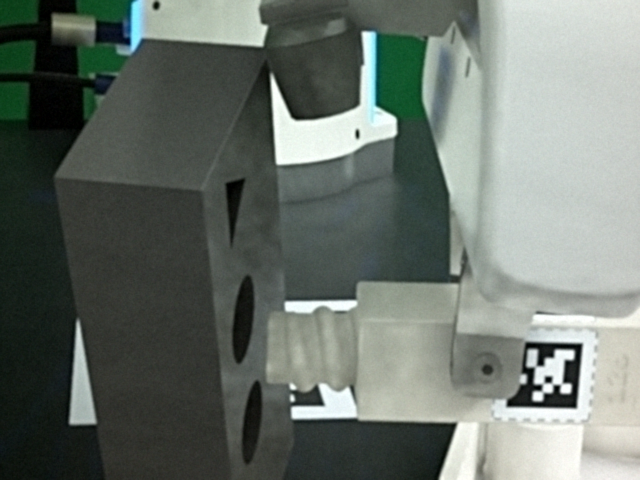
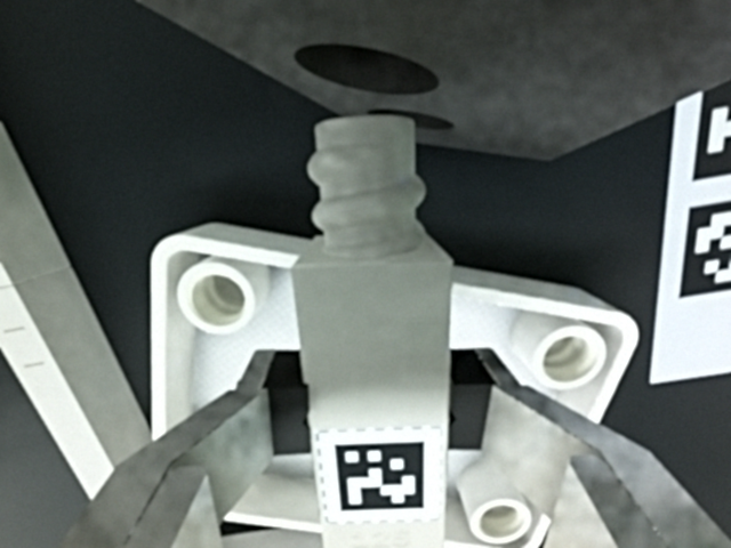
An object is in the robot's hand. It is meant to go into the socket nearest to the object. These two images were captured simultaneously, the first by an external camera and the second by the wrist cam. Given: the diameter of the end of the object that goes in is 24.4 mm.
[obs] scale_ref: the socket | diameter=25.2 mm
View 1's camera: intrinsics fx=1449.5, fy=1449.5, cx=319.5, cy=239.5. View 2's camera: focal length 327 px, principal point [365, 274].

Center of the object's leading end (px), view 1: [267, 347]
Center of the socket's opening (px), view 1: [243, 319]
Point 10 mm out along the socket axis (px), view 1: [278, 323]
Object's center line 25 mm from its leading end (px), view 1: [356, 349]
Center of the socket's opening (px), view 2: [367, 74]
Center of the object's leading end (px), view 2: [364, 123]
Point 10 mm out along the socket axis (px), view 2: [358, 135]
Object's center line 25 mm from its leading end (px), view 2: [370, 244]
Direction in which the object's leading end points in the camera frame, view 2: [-0.05, -0.96, -0.29]
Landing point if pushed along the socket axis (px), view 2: [370, 86]
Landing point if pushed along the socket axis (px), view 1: [243, 344]

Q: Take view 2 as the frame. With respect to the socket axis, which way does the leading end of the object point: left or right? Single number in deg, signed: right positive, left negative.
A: -12

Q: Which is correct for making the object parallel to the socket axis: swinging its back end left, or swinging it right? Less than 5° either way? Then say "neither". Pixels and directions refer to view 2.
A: Left

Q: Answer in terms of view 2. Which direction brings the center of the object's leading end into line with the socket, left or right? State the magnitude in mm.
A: 0.8 mm left

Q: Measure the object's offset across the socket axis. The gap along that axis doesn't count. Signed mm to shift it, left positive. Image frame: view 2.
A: 0.8 mm

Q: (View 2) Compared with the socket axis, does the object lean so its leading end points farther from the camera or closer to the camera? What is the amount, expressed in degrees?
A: 1° farther

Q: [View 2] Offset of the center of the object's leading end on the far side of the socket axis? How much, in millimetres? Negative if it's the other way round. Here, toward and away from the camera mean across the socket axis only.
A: 7.8

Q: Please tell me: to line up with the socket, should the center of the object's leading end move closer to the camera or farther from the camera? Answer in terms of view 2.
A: Closer

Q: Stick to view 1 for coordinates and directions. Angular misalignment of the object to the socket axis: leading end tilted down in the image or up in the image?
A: Down
